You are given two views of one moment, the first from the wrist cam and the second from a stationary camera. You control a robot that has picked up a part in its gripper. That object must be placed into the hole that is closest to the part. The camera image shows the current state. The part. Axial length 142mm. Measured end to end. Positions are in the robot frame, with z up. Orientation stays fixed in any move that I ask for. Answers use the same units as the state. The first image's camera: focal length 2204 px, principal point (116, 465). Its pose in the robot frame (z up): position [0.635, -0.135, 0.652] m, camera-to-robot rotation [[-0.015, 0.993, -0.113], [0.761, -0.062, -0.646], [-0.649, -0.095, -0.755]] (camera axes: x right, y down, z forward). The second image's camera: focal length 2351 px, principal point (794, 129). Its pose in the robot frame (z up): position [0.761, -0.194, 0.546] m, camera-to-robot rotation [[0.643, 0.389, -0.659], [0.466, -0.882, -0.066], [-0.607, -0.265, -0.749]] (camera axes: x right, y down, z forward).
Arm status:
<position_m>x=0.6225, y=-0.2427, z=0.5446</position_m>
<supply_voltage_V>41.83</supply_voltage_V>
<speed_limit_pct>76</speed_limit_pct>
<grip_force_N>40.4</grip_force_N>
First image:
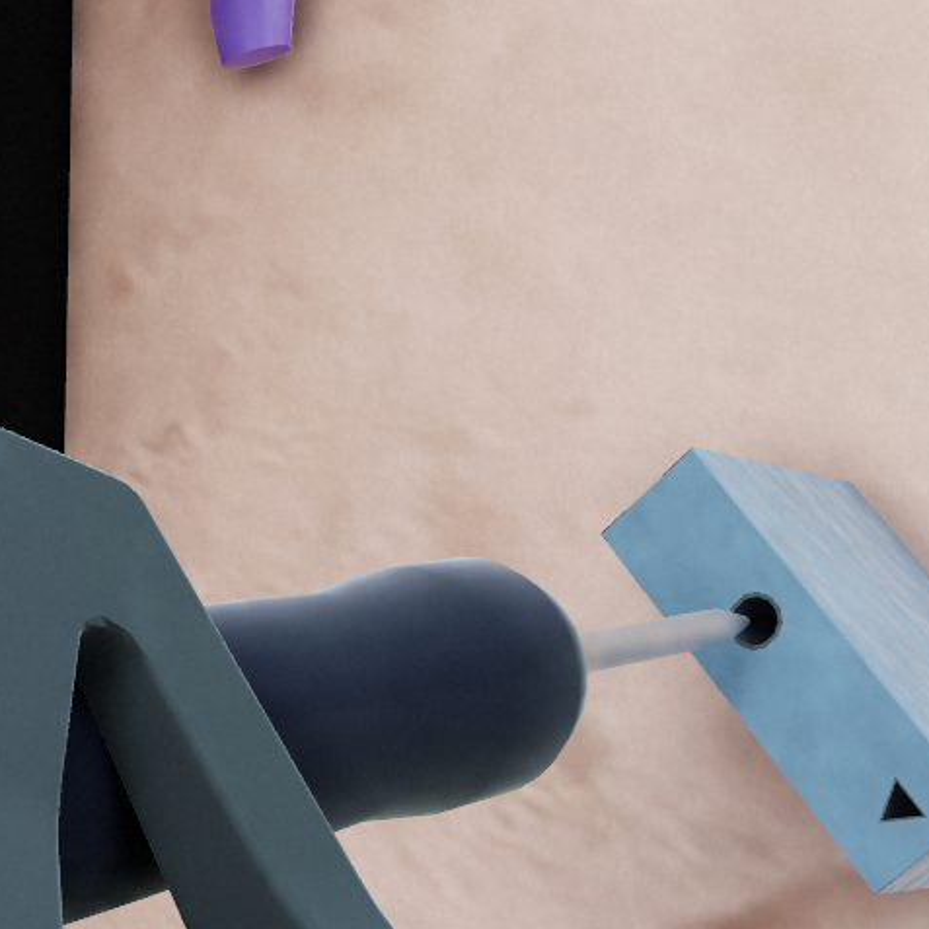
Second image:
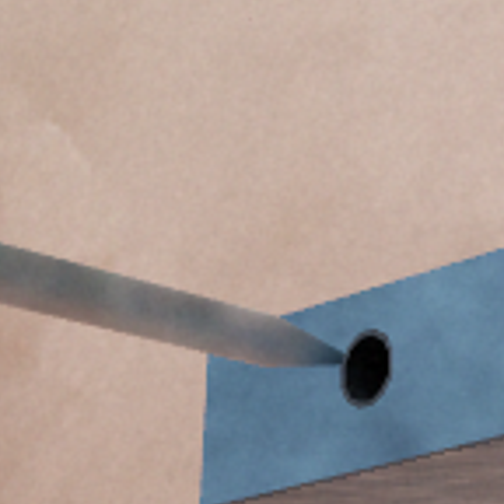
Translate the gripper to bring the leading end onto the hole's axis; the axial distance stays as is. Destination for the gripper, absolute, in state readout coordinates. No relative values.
x=0.6223, y=-0.2430, z=0.5446
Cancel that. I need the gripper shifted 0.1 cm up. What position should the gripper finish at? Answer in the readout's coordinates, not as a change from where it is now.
x=0.6225, y=-0.2427, z=0.5456
